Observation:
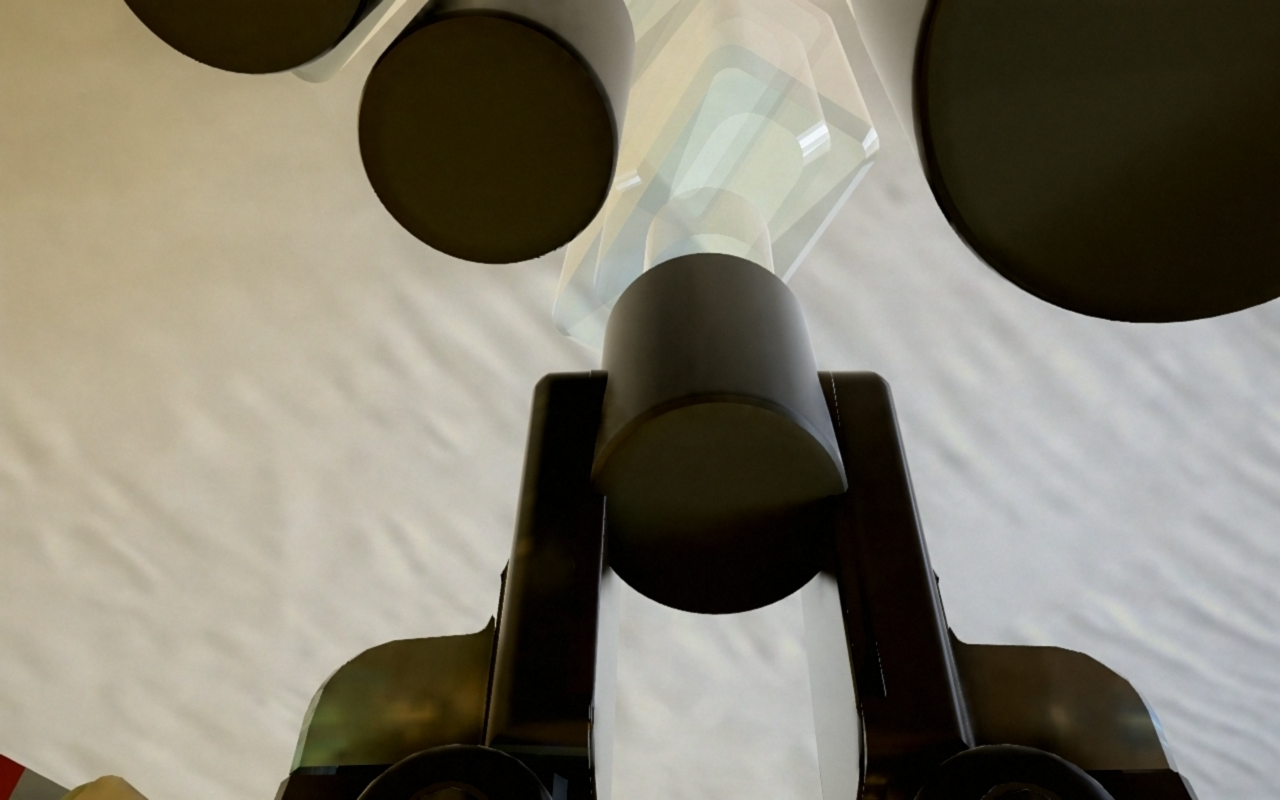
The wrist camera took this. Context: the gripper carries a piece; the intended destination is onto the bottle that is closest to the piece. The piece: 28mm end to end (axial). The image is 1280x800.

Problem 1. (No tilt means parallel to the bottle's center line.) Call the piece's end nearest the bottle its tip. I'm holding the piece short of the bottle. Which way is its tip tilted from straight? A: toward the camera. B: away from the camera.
B
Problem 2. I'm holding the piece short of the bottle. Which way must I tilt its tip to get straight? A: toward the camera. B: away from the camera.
A
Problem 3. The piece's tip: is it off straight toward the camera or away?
Away, by 2°.
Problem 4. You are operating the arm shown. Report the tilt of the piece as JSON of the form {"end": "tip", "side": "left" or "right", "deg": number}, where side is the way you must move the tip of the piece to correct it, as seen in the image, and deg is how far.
{"end": "tip", "side": "right", "deg": 2}
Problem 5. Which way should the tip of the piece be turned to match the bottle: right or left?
Right
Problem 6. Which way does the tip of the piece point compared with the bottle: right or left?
Left
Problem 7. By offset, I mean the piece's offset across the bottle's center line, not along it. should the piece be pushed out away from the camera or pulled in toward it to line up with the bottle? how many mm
pulled in toward the camera, 5 mm
